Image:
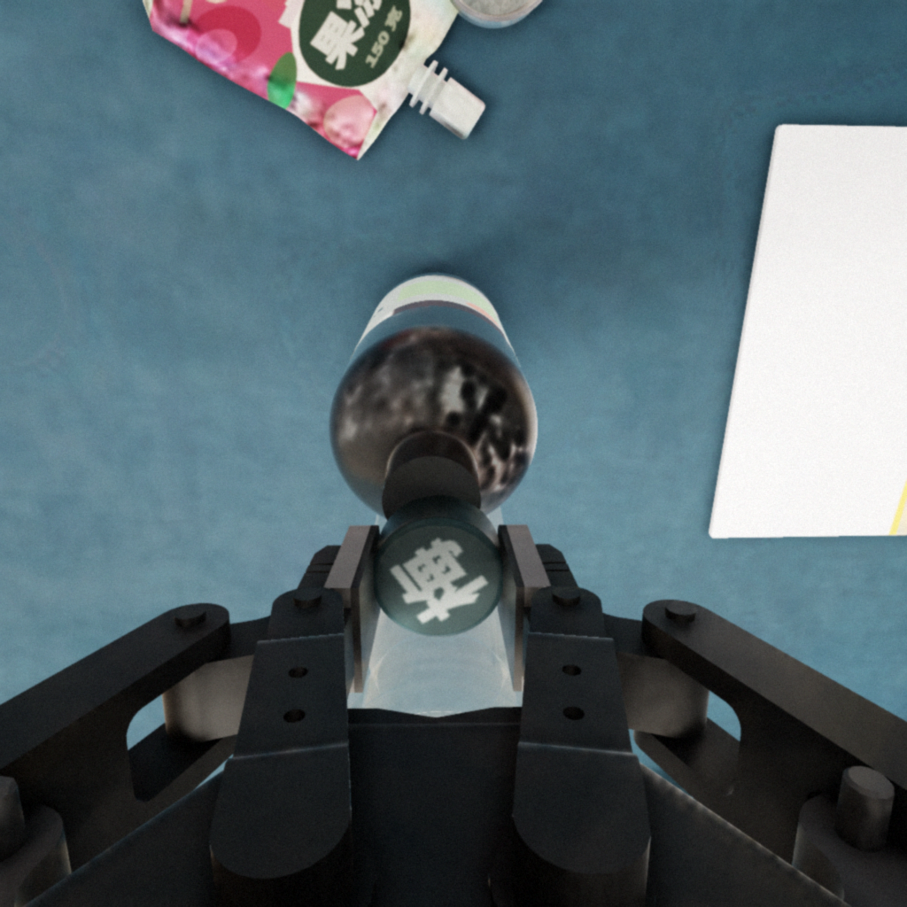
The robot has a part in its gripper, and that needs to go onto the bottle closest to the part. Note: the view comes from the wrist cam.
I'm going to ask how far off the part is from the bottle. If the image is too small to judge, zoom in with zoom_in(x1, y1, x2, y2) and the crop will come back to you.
zoom_in(350, 410, 620, 680)
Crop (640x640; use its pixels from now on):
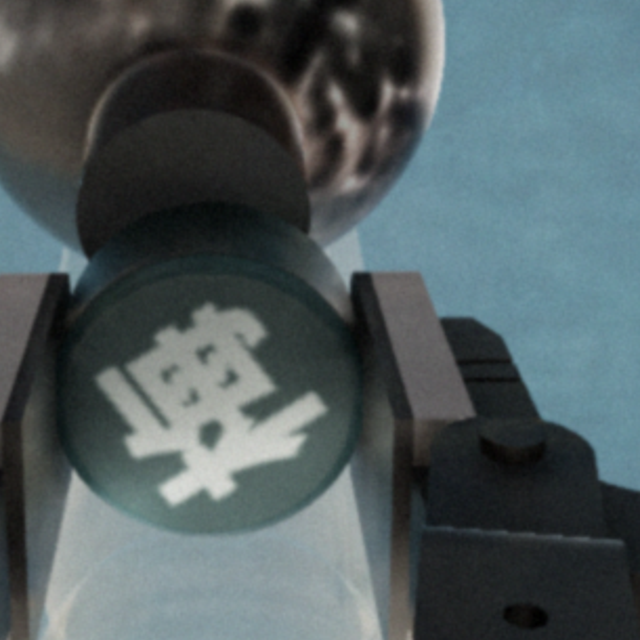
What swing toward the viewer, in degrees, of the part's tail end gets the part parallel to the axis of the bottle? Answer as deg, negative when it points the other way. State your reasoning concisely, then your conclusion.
If it were straight, the part would be seen about 31° from end-on
It's seen about 26° from end-on
Its tail end leans 31 - 26 = 5° toward the viewer, so its leading end points away from the viewer
So: -5
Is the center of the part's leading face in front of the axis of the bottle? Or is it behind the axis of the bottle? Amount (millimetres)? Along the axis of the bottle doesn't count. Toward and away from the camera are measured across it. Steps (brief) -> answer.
Leading end at (210, 336), bottle at (193, 217)
Gap along the axis ≈ 4.3 mm
Pushed straight on, it lands at (210, 315)
Its miss has a component of 97.5 px away from the viewer
Scale that way ≈ 8.52 px/mm
Offset = 97.5 / 8.52 = 11.4 mm
So: behind, 11.4 mm
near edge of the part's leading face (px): (212, 200)
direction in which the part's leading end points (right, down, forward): [-0.01, -0.29, 0.96]
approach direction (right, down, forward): [-0.02, -0.38, 0.92]
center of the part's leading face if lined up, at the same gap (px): (193, 237)
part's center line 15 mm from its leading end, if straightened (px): (211, 420)
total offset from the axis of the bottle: 11.6 mm
